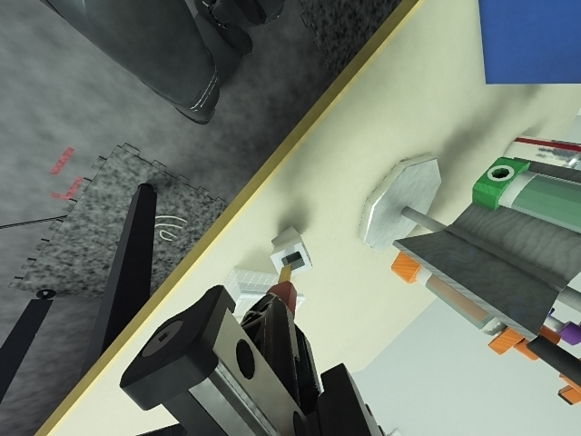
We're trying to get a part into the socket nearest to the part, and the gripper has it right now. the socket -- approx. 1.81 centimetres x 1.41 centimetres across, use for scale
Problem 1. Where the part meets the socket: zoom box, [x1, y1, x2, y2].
[230, 230, 330, 330]
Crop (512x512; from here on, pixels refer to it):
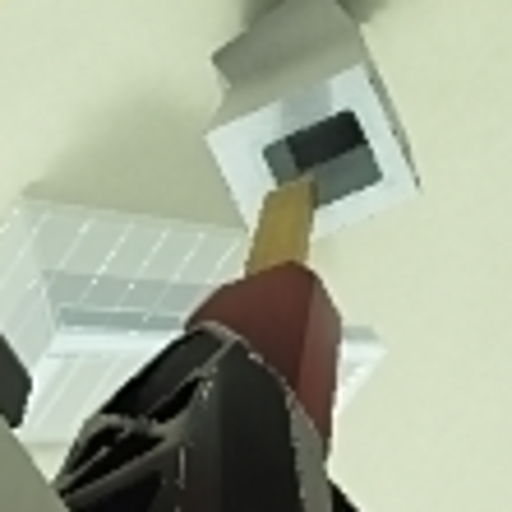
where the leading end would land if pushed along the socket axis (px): (295, 169)

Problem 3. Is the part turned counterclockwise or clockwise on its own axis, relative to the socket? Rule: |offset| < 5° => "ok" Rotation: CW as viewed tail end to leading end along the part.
ok

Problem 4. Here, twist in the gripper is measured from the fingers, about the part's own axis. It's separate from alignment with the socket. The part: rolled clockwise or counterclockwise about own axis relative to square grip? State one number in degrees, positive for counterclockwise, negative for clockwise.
-1
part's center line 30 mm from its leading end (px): (267, 303)
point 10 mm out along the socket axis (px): (320, 180)
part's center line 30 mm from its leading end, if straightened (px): (281, 251)

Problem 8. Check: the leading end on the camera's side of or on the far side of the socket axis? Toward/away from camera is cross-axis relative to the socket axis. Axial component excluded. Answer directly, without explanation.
far side
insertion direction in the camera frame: [0.04, -0.05, 1.00]
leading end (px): (292, 185)

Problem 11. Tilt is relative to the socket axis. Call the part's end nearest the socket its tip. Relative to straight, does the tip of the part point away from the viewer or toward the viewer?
toward
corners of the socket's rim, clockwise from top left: (258, 148), (352, 106), (385, 179), (292, 220)
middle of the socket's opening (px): (322, 163)
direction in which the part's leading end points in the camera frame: [0.10, -0.30, 0.95]
